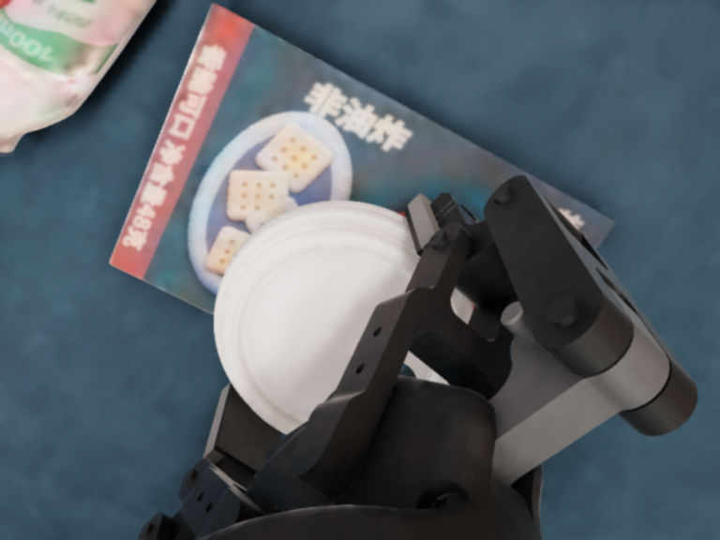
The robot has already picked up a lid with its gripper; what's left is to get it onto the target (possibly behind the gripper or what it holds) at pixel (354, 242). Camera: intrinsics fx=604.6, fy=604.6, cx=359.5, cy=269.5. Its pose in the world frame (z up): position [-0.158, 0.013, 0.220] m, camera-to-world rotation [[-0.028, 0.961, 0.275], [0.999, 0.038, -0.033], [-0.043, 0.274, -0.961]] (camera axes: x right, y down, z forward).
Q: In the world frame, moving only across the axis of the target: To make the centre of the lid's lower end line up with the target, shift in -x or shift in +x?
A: -x
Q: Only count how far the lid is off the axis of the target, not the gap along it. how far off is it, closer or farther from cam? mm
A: farther, 23.7 mm
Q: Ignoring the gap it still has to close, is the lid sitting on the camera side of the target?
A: No
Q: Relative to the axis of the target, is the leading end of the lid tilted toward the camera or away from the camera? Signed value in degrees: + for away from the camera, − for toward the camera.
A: -3
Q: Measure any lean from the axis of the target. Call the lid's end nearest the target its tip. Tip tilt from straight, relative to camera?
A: 3° toward the camera.
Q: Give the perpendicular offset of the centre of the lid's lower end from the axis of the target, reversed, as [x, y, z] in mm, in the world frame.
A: [-23.7, 2.0, 0.0]
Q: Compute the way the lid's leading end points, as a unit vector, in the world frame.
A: [-0.04, 0.04, -1.00]
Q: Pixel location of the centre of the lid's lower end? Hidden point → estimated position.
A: [342, 327]
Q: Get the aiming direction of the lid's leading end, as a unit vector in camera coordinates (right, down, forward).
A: [0.09, -0.31, 0.95]
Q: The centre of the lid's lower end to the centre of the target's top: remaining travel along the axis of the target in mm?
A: Unclear from nearly end-on: roughly 15 to 36 mm. A side view would help.
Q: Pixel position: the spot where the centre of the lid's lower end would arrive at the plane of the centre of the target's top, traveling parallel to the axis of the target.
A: [346, 307]
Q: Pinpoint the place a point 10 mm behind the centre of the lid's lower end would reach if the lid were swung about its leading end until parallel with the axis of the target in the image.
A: [340, 339]
